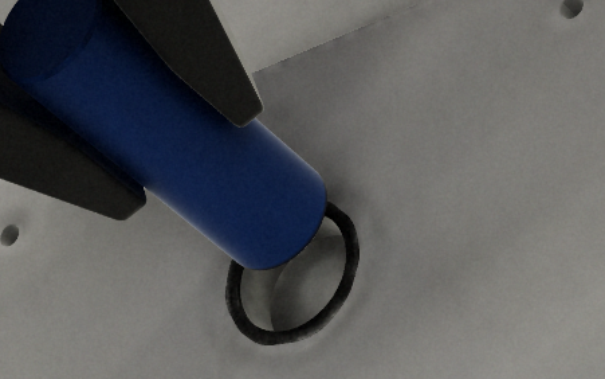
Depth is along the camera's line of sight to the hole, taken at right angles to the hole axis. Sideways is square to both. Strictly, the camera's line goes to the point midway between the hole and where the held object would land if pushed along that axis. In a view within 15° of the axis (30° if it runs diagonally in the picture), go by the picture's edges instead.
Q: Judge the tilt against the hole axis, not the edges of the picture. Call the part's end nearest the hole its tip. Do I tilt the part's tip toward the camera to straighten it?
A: No.
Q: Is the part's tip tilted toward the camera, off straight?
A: Yes.
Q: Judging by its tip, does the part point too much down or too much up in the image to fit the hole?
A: down
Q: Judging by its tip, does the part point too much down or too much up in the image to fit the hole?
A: down
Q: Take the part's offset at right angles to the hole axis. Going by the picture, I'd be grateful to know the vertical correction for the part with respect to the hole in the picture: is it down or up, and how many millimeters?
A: Down, 4.6 mm
